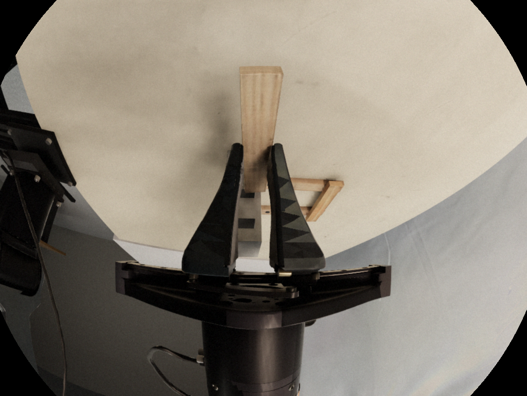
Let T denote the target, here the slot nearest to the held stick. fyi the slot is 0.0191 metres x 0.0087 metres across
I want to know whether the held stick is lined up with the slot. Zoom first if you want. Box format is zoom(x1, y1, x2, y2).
zoom(210, 130, 310, 230)
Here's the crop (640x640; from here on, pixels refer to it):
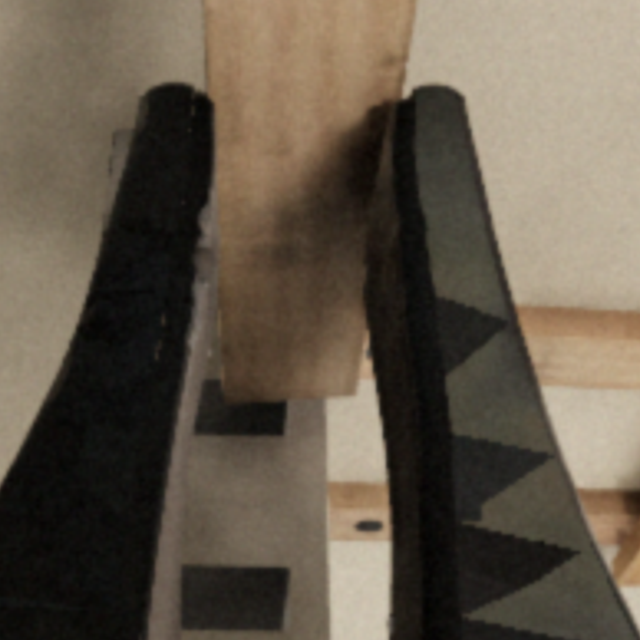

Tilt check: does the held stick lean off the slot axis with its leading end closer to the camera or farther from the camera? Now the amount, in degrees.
Farther, 6°

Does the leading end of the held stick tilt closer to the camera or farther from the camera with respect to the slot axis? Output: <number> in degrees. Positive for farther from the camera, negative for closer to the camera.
6

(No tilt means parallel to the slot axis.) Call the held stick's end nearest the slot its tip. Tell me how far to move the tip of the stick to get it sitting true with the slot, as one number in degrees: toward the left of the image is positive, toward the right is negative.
2°

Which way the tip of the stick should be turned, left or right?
It should be turned to the left.

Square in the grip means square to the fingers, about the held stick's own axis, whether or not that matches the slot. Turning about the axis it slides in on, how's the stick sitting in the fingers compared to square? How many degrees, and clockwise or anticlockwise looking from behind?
6 degrees anticlockwise

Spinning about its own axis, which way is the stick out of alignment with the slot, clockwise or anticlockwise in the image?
It's out anticlockwise.

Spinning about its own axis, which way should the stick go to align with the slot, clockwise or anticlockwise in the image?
It should go clockwise.

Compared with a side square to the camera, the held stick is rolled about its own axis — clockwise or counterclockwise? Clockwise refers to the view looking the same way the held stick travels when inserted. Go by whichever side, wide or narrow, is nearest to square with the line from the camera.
Counterclockwise

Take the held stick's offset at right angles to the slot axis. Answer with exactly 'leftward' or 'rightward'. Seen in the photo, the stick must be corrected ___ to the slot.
leftward

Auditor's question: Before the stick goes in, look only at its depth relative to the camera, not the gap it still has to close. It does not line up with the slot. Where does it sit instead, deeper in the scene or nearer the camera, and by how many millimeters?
Deeper in the scene, 3.0 mm

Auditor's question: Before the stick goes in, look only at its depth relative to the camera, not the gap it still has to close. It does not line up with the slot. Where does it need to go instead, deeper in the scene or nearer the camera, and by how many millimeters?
Nearer the camera, 3.0 mm

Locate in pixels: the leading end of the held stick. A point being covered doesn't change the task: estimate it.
(288, 377)

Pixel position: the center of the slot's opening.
(218, 406)

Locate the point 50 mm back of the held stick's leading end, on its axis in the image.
(299, 150)

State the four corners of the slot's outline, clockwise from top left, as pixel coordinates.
(149, 377), (289, 381), (289, 436), (145, 433)

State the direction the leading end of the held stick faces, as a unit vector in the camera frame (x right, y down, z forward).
[-0.06, 0.41, 0.91]
